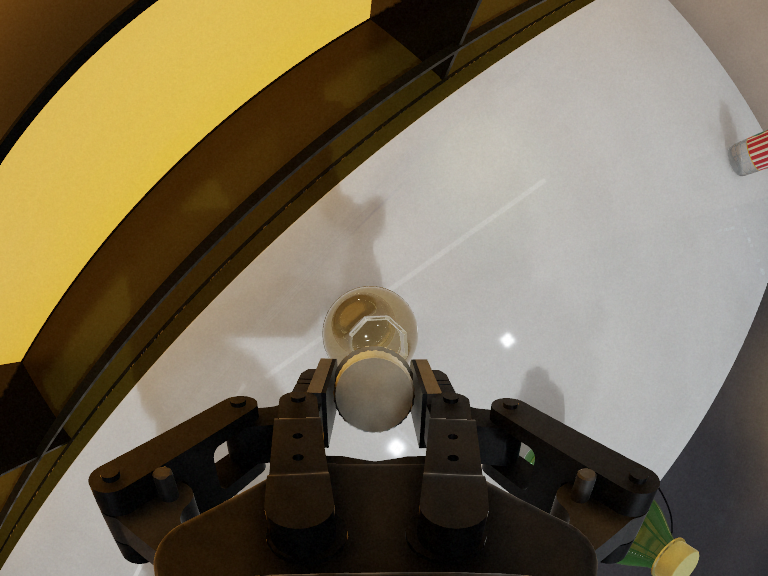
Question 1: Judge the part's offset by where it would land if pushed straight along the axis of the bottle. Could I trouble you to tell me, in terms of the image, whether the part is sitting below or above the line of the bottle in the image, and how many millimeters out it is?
Below, 15.4 mm
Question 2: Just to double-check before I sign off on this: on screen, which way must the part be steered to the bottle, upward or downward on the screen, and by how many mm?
Upward, 15.4 mm
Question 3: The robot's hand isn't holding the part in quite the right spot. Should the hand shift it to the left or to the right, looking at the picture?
It should shift it to the right.
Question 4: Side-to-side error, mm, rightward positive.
-2.9 mm
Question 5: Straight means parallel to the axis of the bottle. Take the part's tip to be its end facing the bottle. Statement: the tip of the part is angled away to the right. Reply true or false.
true
